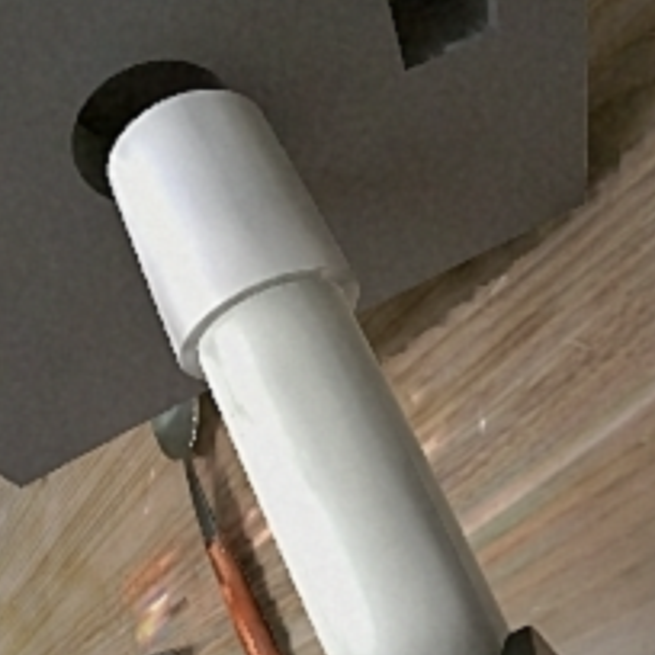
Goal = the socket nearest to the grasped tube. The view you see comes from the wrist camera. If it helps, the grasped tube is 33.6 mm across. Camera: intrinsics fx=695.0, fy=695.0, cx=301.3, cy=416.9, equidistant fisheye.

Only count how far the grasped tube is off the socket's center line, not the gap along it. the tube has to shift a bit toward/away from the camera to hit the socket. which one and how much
toward, 2.7 mm
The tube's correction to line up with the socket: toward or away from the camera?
Toward
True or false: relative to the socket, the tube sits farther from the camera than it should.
True
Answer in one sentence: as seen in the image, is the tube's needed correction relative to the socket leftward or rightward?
Its needed correction is leftward.
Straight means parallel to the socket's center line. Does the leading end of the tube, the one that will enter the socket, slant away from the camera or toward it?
toward
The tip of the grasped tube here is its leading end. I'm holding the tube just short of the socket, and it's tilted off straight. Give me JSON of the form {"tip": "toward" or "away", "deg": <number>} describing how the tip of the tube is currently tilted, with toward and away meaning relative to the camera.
{"tip": "toward", "deg": 13}
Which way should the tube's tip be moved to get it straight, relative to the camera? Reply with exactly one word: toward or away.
away
